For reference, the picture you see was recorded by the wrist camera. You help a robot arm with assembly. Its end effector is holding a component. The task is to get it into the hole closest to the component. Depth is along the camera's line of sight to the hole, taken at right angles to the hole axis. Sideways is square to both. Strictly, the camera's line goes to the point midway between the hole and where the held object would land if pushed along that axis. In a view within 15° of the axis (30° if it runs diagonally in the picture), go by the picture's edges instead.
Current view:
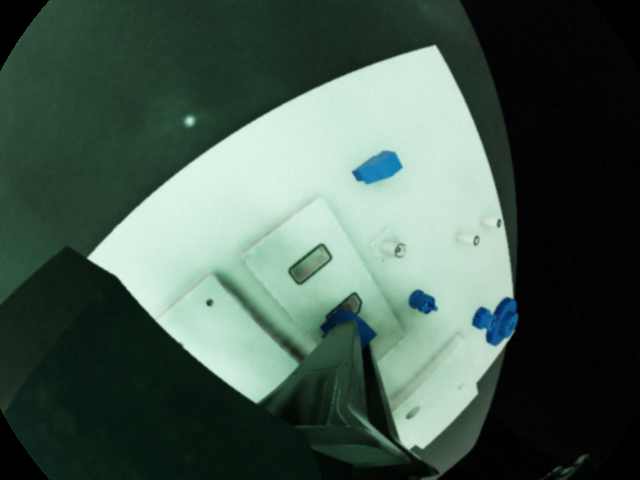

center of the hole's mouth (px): [345, 311]
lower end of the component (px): [334, 320]
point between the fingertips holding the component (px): [350, 331]
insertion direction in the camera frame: [-0.37, -0.16, 0.91]
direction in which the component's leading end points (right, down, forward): [-0.36, -0.16, 0.92]

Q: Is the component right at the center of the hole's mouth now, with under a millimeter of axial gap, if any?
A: yes
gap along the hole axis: 0.2 mm
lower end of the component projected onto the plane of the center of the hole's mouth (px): [333, 320]

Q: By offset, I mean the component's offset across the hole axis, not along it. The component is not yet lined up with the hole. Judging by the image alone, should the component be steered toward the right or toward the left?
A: Toward the right

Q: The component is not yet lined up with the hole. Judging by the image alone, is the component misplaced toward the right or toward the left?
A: Toward the left
